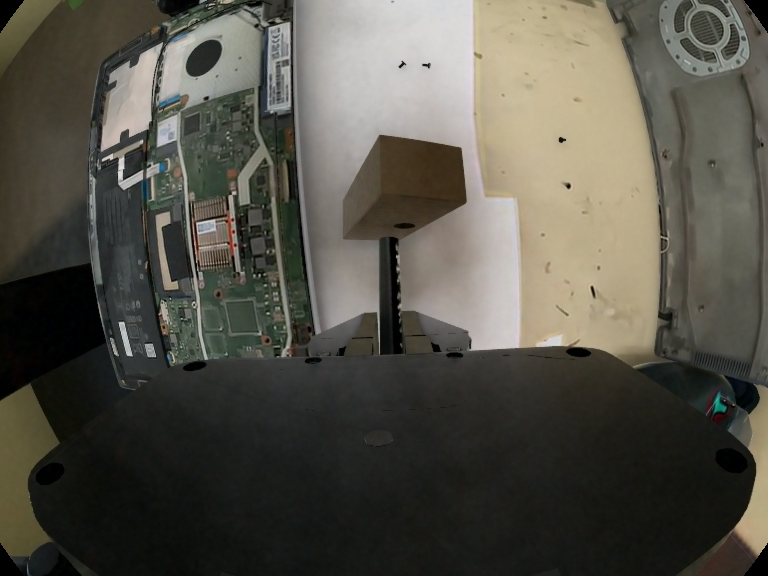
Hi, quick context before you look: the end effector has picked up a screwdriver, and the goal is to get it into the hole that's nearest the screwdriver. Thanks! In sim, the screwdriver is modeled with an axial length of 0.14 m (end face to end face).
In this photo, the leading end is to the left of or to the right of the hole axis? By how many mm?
7.5 mm left
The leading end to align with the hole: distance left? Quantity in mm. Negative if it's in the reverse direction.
-7.5
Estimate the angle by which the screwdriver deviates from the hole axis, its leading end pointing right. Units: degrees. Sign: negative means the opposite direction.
-0.5
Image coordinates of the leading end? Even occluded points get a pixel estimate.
(388, 239)
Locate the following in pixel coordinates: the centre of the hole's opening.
(404, 225)
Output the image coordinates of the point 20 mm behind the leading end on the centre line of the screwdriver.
(390, 282)
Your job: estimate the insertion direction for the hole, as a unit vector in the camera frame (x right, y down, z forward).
[-0.02, -1.00, 0.04]
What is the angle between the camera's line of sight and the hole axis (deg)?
76.5
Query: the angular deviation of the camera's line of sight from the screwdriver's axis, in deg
74.1
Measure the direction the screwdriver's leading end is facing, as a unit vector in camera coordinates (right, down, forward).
[-0.03, -0.99, 0.13]
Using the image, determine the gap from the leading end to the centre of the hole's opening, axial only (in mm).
6.1
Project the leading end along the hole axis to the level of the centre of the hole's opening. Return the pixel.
(388, 227)
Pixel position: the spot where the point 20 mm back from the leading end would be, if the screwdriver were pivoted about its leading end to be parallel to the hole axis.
(390, 282)
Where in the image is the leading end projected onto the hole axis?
(405, 238)
